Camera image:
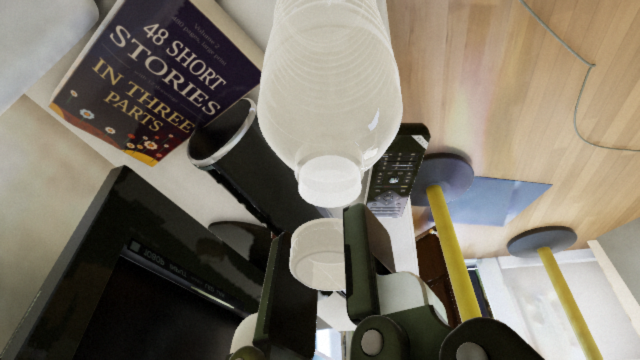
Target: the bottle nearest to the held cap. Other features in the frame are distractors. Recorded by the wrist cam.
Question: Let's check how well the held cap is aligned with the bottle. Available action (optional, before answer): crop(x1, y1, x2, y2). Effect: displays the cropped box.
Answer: crop(250, 170, 400, 320)
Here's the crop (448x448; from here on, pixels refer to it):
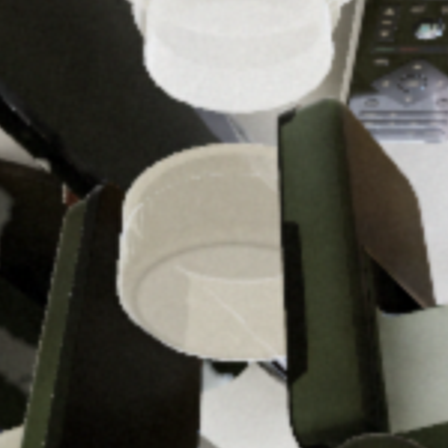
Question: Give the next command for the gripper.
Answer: Tilt the held cap's rear end 9 deg further from the camera, pivoting on its leading end. Shift the held cap 14 mm nearer to the camera. Then guide it straight on.
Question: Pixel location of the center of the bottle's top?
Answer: (238, 60)
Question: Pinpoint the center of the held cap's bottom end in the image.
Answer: (239, 219)
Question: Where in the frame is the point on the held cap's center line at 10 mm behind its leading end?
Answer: (238, 293)
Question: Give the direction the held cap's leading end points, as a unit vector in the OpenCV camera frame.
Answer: [0.04, -0.66, 0.75]
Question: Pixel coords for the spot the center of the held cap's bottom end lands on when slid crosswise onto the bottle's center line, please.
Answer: (239, 158)
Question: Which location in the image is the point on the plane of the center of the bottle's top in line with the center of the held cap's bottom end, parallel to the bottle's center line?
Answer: (238, 127)
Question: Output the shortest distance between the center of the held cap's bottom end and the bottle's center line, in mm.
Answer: 14
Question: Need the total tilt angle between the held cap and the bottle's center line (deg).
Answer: 10
